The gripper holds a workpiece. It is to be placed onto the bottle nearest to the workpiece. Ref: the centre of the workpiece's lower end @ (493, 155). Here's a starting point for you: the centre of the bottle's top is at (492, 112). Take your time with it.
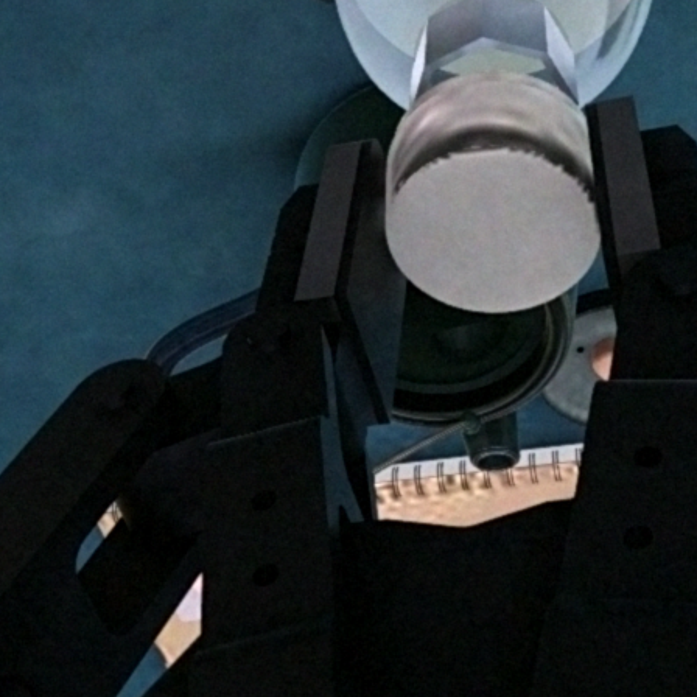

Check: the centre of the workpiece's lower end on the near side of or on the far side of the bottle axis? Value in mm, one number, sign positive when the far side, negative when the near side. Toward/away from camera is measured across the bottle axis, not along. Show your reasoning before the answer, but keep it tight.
Leading end at (493, 155), bottle at (492, 112)
Gap along the axis ≈ 5.8 mm
Pushed straight on, it lands at (493, 134)
Its miss has a component of 21.5 px to the far side
Scale that way ≈ 5.57 px/mm
Offset = 21.5 / 5.57 = 3.9 mm
So: 3.9
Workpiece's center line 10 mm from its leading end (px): (493, 195)
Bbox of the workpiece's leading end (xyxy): [393, 69, 594, 234]
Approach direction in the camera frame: [0.07, -0.58, 0.81]
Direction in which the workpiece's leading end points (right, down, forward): [0.06, -0.59, 0.80]
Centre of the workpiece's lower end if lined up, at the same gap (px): (492, 133)
